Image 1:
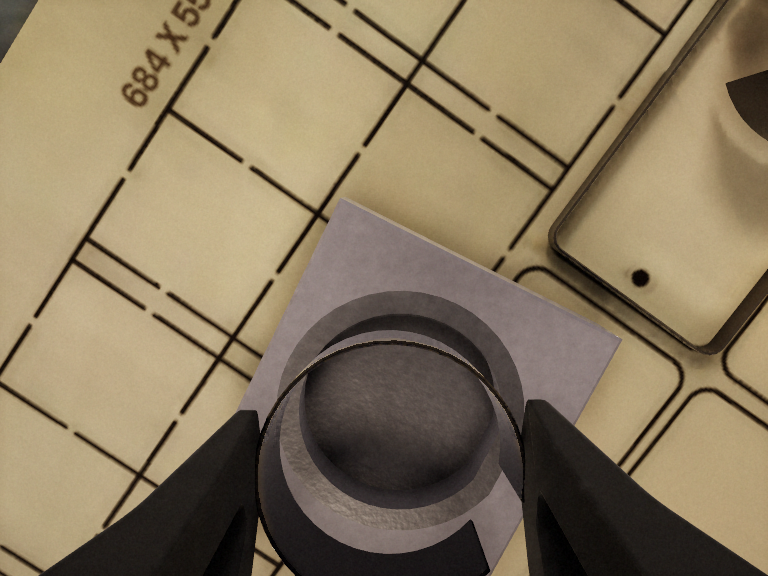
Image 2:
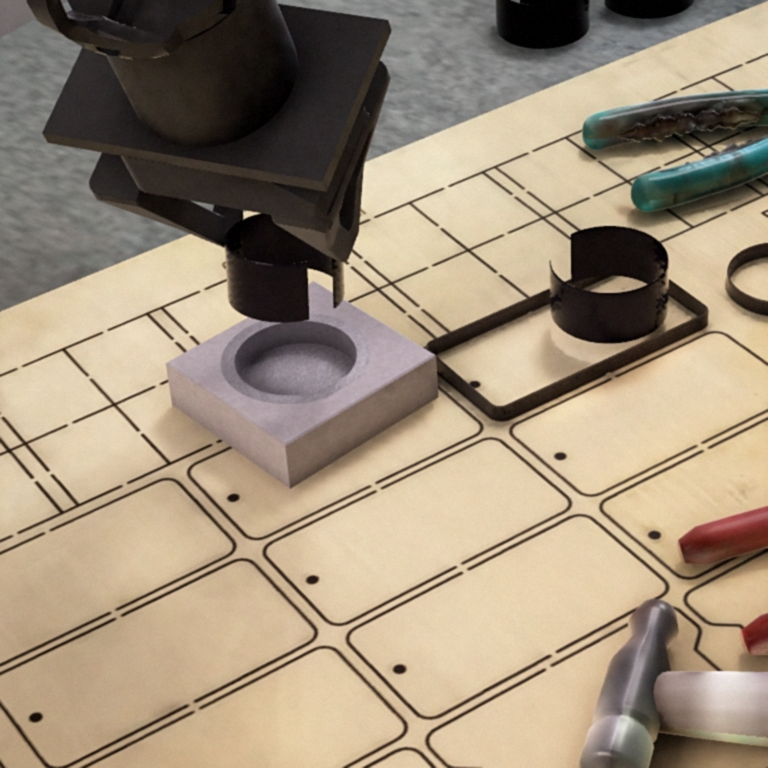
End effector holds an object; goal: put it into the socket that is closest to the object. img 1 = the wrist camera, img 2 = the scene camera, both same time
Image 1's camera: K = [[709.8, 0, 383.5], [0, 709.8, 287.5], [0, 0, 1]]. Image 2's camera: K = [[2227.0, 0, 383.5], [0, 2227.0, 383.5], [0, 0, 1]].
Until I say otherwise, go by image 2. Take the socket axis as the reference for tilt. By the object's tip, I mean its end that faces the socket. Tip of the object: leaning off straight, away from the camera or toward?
Toward

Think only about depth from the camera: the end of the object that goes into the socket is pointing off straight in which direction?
Toward the camera

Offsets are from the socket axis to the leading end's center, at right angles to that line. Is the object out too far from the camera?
Yes

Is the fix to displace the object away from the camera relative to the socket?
No

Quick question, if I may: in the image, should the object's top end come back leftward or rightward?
It should come back 3° leftward.

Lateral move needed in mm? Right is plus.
0.9 mm

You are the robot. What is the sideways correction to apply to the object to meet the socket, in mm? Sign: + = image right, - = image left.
+0.9 mm
